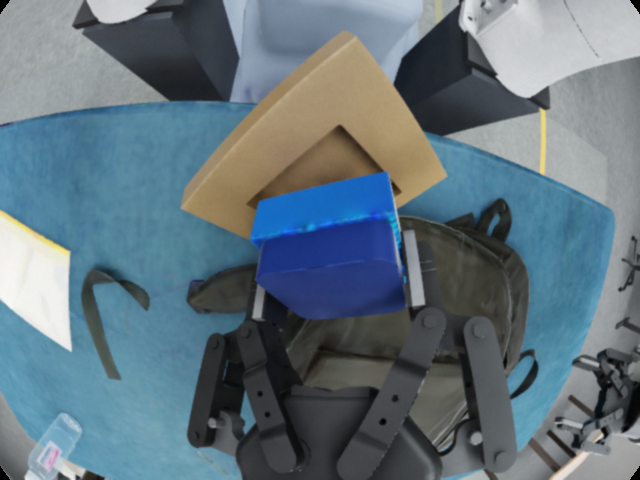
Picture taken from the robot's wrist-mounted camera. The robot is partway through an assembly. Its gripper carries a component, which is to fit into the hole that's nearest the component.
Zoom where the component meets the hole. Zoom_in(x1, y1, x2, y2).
zoom_in(240, 80, 530, 370)
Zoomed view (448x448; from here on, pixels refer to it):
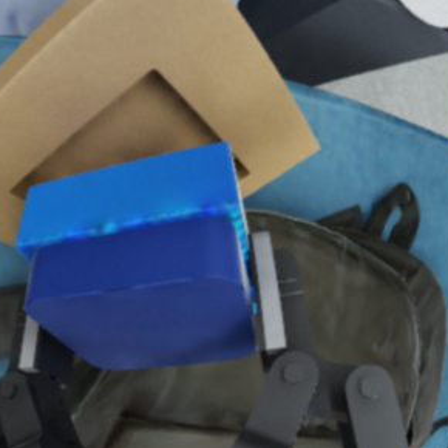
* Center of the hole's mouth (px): (137, 180)
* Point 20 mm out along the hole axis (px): (149, 219)
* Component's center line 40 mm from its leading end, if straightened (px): (184, 329)
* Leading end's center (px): (153, 225)
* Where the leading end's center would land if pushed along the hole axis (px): (139, 180)
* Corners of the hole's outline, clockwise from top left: (8, 191), (154, 67), (250, 173), (126, 254)
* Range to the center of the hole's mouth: 15.9 cm
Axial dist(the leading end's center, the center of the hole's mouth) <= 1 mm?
No
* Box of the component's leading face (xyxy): [27, 138, 253, 281]
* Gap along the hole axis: 22 mm
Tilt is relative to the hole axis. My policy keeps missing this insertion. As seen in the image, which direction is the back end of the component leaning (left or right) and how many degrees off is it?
Left, 14 degrees
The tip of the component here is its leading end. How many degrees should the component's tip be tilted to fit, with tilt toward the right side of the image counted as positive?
-14°
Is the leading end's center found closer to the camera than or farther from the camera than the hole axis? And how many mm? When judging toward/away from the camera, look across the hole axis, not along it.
0 mm
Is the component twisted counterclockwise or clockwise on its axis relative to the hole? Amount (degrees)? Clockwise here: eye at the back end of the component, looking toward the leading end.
Clockwise, 19°
